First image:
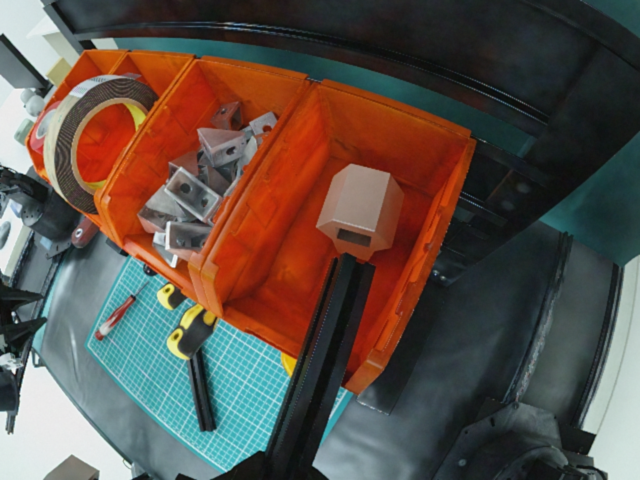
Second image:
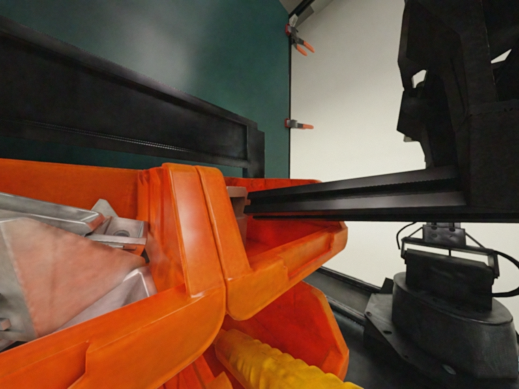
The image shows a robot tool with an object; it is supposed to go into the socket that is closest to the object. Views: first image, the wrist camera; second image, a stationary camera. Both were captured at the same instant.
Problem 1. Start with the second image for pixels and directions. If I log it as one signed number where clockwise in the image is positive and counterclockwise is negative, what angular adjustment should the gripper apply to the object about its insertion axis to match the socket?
-27°
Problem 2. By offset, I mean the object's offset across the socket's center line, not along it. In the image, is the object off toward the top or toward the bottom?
Top
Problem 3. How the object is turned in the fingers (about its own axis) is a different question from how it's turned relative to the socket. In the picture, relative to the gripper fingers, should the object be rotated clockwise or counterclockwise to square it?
It should be rotated counterclockwise.
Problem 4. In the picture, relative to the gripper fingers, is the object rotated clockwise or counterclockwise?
It's rotated clockwise.
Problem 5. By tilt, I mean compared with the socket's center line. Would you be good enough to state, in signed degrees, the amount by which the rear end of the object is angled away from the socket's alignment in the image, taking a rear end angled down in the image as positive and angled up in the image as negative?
-6°
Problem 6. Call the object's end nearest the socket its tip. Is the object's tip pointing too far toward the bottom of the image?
Yes
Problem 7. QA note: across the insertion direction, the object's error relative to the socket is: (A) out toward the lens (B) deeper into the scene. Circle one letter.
B
